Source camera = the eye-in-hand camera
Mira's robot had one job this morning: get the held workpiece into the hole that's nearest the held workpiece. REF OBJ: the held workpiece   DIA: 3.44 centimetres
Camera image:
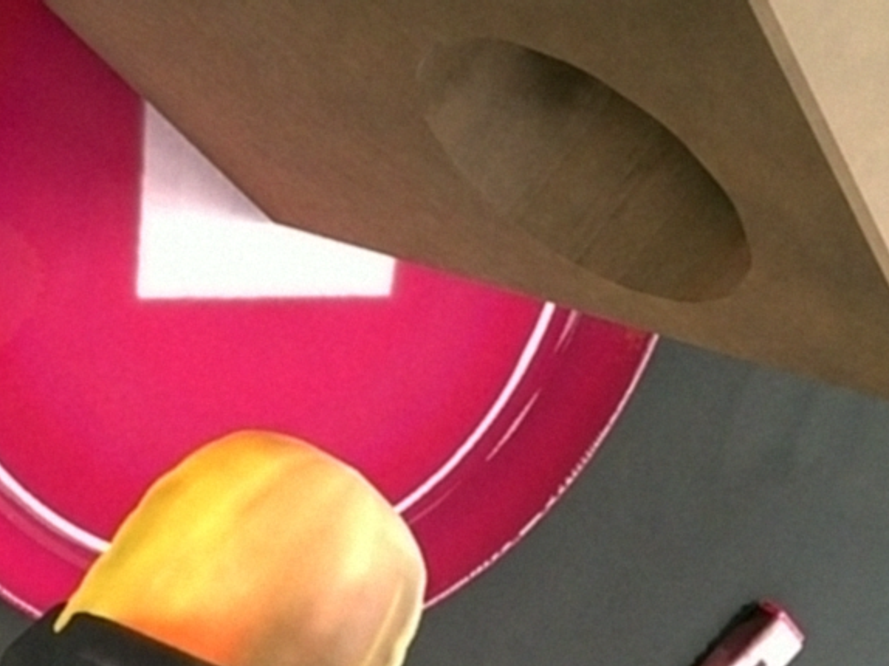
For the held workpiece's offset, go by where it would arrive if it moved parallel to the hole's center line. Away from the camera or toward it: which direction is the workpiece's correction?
Toward the camera.
